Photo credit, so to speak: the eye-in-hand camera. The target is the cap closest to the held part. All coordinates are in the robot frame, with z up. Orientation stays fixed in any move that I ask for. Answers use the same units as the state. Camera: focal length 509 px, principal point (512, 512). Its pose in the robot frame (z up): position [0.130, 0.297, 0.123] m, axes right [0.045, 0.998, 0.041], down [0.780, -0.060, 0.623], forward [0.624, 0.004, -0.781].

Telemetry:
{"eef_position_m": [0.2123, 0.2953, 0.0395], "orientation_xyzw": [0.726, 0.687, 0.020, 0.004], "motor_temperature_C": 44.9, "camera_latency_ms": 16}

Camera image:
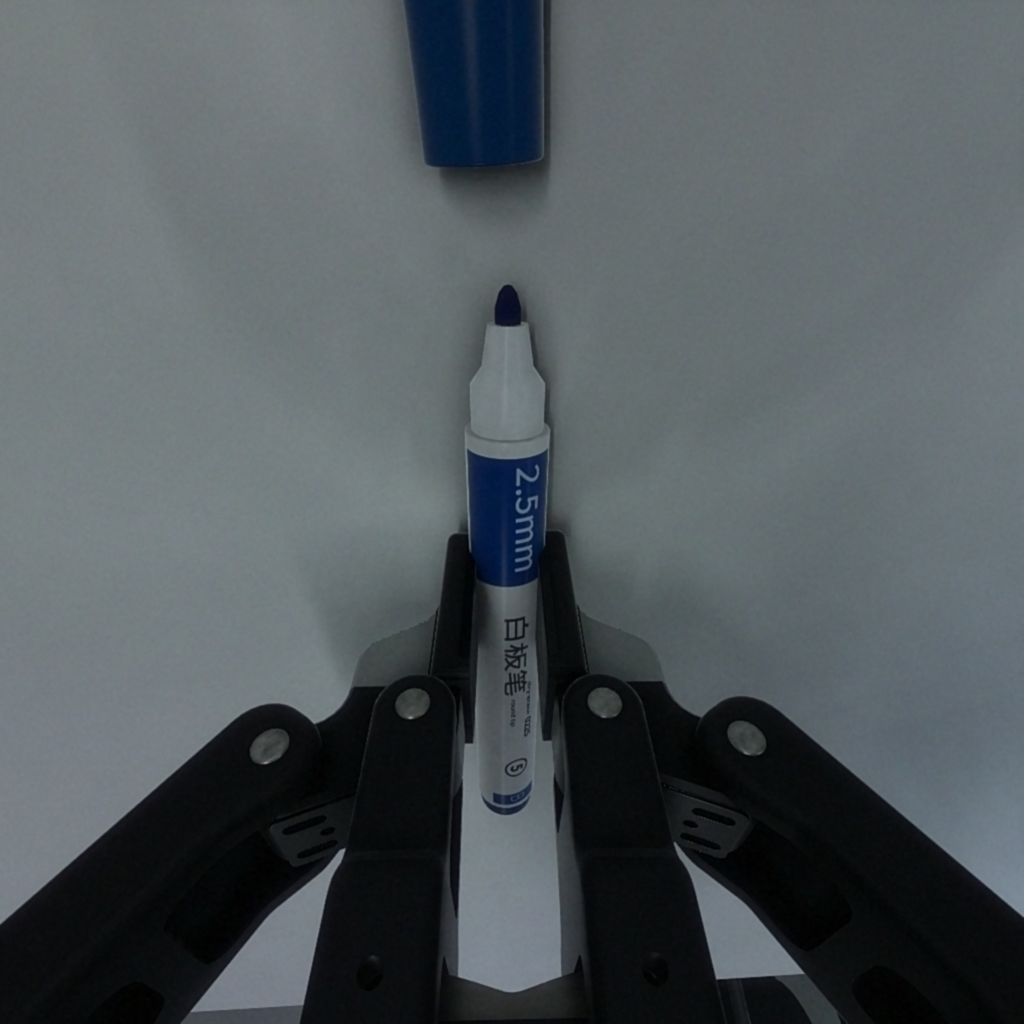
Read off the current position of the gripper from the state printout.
[0.2123, 0.2953, 0.0395]
